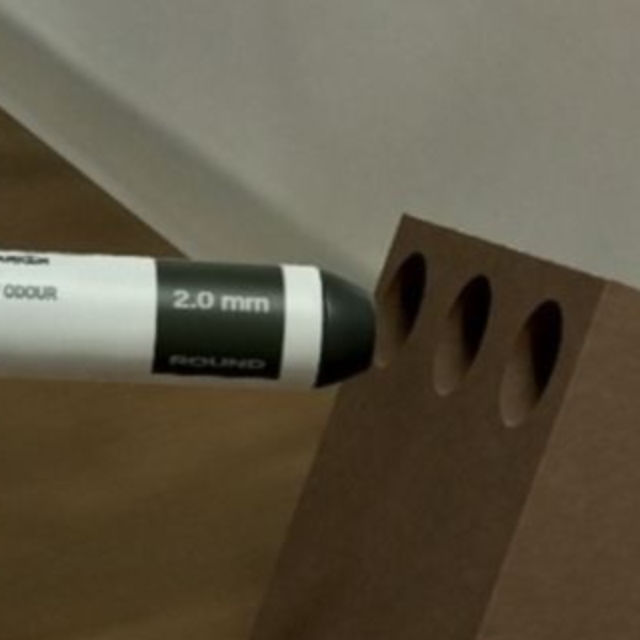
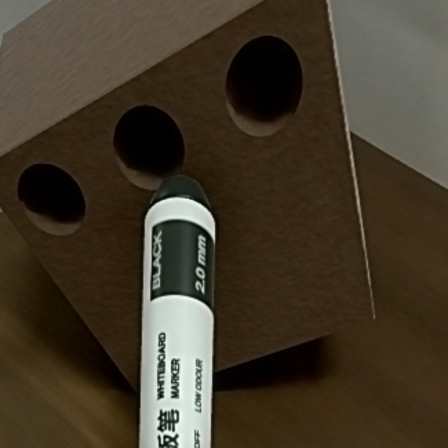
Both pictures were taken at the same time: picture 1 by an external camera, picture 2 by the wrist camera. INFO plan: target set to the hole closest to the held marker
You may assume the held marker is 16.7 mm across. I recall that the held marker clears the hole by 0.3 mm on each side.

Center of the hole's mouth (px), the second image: [149, 150]
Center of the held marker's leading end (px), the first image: [371, 331]
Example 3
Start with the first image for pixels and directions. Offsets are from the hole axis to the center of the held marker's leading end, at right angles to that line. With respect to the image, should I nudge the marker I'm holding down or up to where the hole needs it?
up
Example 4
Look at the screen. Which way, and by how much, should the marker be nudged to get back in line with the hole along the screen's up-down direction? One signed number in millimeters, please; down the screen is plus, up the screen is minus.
-3.7 mm
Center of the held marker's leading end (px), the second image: [180, 192]
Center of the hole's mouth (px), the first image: [461, 334]
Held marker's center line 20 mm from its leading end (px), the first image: [223, 324]
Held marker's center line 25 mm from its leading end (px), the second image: [178, 297]
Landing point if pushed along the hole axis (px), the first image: [469, 366]
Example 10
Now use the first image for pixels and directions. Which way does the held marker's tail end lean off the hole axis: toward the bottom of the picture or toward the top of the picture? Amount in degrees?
17° down
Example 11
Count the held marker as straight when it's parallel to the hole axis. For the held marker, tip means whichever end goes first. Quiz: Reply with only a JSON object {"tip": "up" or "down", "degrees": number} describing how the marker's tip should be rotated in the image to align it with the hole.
{"tip": "down", "degrees": 17}
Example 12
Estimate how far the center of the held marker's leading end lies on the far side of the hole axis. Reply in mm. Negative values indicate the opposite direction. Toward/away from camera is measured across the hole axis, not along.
-7.2
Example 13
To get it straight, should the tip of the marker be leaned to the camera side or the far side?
Lean it 9° to the far side.
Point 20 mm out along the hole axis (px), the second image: [145, 205]
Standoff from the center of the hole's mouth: 14.8 mm
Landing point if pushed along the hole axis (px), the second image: [182, 152]
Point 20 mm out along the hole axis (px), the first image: [330, 287]
